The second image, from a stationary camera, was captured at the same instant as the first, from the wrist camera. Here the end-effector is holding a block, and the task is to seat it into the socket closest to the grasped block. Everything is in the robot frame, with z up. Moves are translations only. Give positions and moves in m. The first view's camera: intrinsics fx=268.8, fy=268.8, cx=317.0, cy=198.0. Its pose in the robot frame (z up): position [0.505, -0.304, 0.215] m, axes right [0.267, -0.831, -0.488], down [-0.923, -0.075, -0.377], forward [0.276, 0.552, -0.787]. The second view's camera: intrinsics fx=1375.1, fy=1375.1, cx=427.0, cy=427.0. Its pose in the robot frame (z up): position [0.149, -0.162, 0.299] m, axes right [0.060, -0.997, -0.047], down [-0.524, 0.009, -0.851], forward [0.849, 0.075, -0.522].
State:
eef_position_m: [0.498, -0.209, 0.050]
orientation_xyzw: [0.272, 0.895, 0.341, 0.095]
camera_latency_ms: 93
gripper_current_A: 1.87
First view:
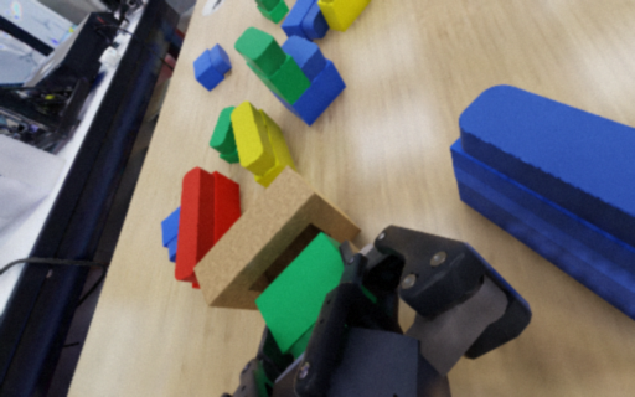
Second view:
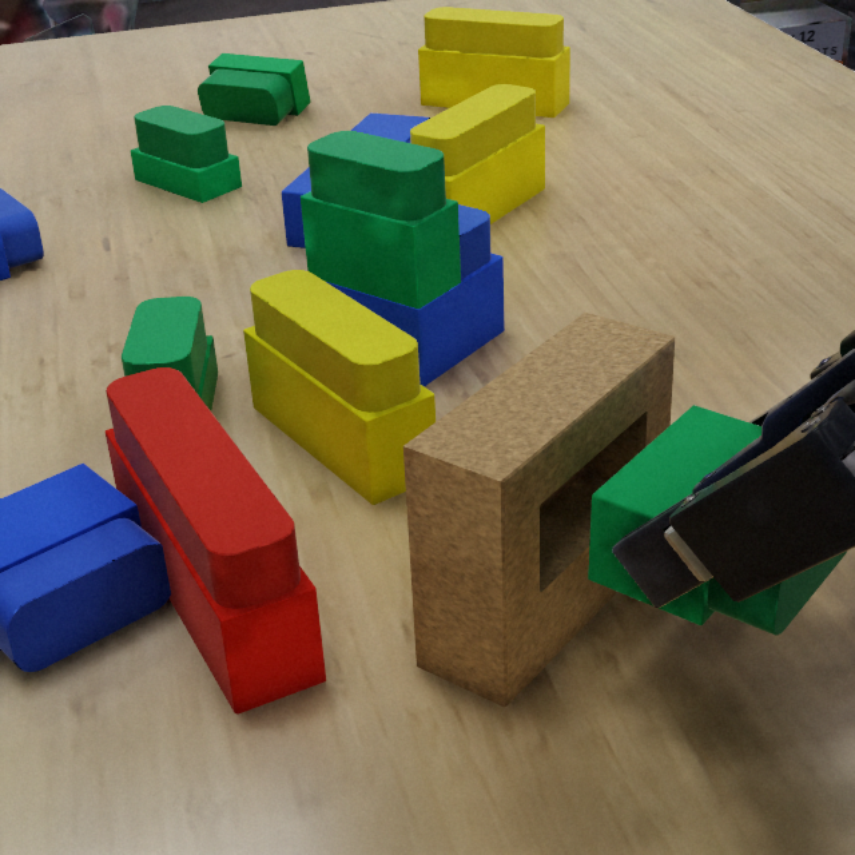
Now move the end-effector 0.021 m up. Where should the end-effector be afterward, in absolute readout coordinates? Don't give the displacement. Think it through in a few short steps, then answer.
Now at [0.498, -0.209, 0.050]
Move by [0.000, 0.000, 0.021]
x: 0.498 + 0.000 = 0.498
y: -0.209 + 0.000 = -0.209
z: 0.050 + 0.021 = 0.071
Final answer: [0.498, -0.209, 0.071]

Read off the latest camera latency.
93 ms
